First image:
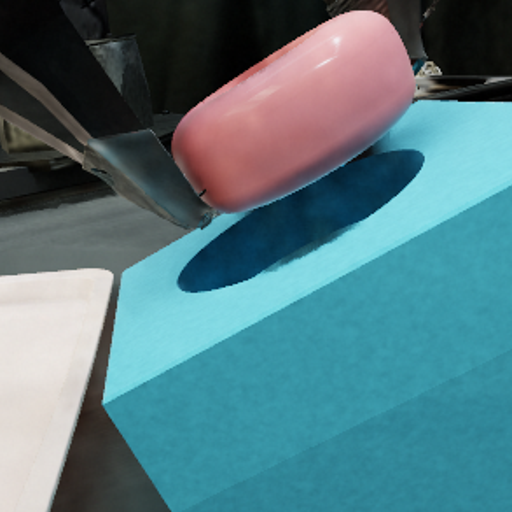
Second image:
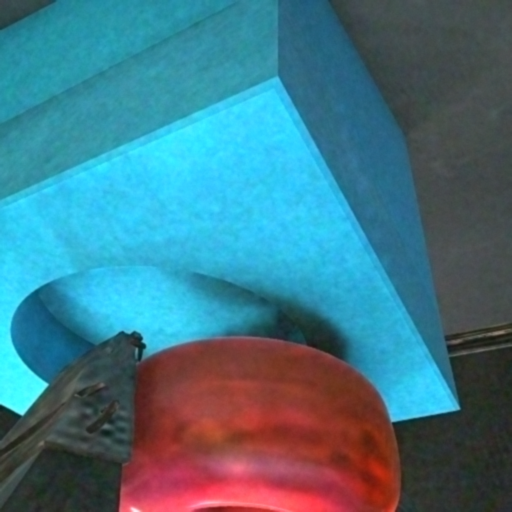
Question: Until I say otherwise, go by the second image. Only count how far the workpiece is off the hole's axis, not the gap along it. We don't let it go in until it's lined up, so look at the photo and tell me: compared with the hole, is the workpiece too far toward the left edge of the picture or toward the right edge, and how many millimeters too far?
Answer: Toward the right edge, 18.9 mm
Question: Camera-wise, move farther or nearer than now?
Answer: Nearer
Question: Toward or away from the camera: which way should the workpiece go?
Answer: Toward the camera
